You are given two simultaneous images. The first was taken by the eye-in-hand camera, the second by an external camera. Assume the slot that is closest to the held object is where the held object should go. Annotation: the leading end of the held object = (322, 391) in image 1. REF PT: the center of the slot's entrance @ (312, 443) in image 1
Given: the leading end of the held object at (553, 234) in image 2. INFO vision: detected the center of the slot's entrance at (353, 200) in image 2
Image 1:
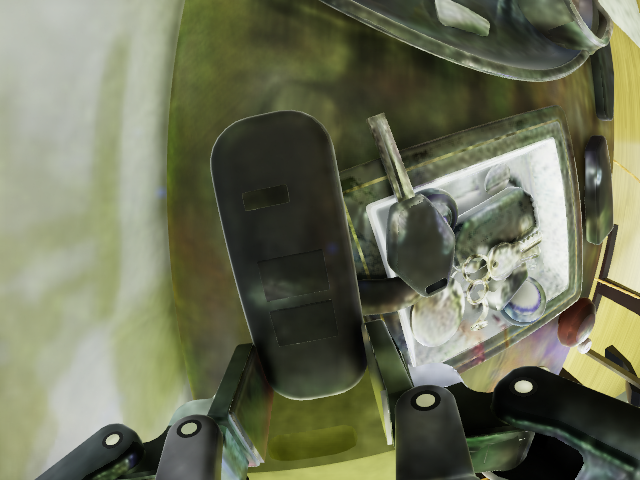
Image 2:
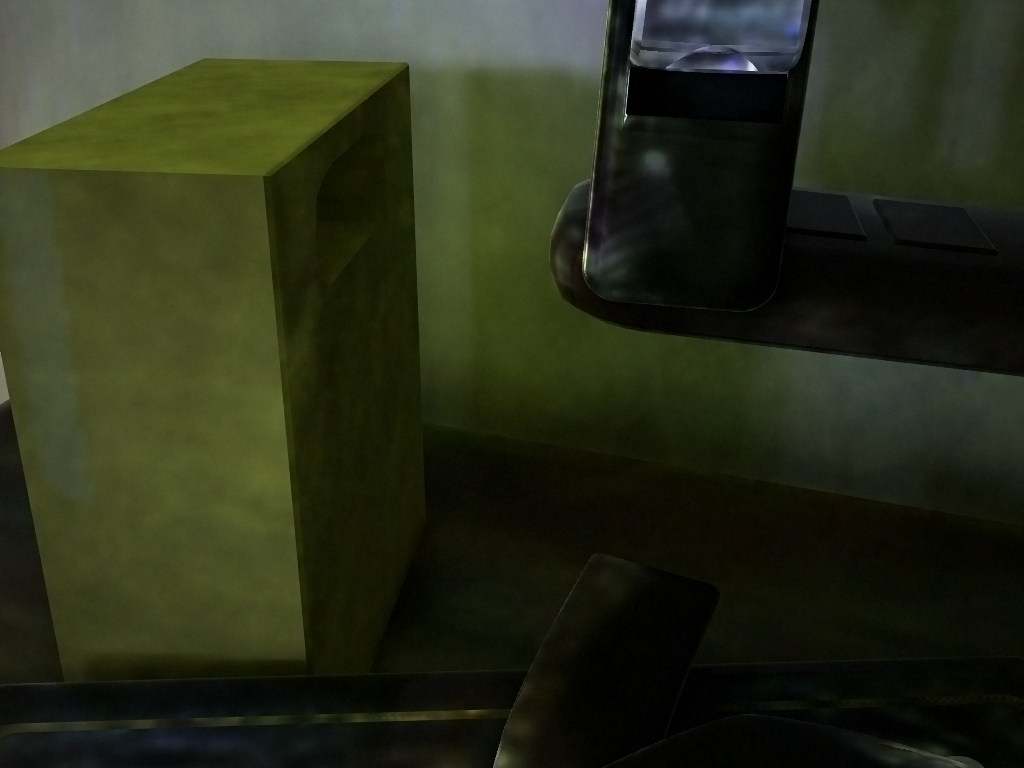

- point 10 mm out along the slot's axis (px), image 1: (307, 429)
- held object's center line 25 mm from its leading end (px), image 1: (308, 333)
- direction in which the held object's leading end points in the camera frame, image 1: [0.19, 0.97, 0.18]
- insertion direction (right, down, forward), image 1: [0.18, 0.95, 0.25]
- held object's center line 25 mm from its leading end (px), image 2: (746, 256)
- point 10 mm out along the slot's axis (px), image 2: (423, 202)
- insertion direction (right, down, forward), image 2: [-0.99, -0.05, 0.12]
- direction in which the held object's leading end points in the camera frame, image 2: [-0.99, -0.12, 0.09]
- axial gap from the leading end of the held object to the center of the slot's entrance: 29 mm
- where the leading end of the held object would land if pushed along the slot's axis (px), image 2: (336, 226)
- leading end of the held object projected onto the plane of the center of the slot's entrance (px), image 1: (334, 438)

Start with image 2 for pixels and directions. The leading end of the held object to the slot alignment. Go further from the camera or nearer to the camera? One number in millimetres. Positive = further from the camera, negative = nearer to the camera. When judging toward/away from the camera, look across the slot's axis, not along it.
9

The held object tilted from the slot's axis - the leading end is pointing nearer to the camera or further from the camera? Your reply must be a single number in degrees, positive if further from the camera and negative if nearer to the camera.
-1

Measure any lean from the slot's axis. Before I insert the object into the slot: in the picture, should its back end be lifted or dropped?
Lifted

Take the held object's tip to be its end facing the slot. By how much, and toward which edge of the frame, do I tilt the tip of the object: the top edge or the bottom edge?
4° toward the bottom edge
